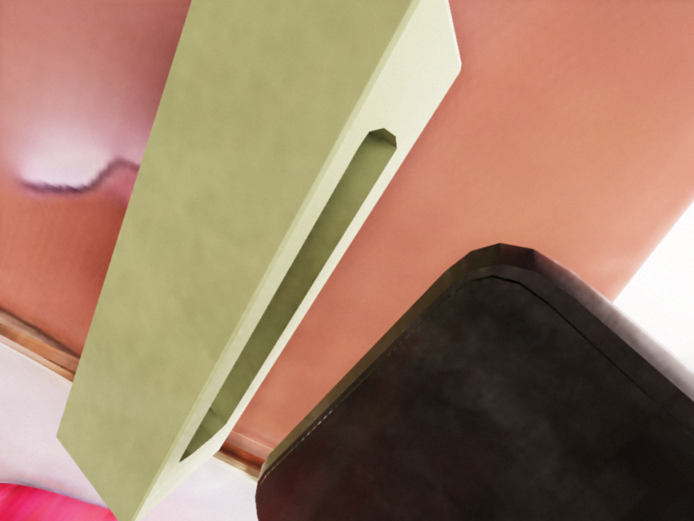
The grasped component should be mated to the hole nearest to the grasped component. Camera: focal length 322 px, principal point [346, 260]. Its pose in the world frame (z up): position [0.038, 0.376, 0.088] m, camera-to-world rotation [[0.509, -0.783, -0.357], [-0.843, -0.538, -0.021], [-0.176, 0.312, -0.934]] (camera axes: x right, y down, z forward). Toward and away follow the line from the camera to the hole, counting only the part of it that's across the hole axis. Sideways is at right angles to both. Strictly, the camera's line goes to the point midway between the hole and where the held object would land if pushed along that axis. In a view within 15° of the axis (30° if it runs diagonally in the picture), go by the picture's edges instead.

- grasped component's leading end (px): [346, 379]
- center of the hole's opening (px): [273, 325]
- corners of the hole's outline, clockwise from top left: [373, 120], [401, 140], [223, 427], [174, 468]
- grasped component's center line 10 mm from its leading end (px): [381, 439]
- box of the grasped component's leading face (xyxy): [251, 240, 489, 468]
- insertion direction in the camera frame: [-0.76, -0.60, 0.24]
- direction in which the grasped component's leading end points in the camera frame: [-0.52, -0.70, 0.49]
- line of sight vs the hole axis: 74°
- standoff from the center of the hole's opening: 15.0 mm
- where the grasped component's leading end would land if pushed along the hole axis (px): [280, 319]
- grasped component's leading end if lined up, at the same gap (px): [340, 387]

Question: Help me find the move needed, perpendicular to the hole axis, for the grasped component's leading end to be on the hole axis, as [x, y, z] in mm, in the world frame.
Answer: [-0.9, 0.4, 1.3]

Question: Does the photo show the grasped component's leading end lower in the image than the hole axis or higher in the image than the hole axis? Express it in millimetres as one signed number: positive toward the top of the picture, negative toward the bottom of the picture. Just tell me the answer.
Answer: 1.6

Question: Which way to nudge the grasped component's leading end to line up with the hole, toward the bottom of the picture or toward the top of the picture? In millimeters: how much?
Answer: 1.6 mm down

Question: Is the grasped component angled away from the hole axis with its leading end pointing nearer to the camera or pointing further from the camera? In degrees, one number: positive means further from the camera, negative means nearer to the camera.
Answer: 12

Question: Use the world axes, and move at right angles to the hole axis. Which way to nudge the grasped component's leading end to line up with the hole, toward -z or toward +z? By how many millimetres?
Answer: 1.3 mm +z

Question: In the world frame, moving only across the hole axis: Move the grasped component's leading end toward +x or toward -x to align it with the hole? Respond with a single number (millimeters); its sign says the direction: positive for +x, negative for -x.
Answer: -0.9

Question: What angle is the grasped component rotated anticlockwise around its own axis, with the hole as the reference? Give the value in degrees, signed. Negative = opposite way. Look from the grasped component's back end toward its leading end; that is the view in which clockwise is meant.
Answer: 3

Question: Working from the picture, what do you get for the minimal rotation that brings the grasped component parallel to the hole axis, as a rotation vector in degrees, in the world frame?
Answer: [20, 2, 6]

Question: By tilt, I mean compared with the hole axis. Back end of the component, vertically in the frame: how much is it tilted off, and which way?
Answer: 17°, down
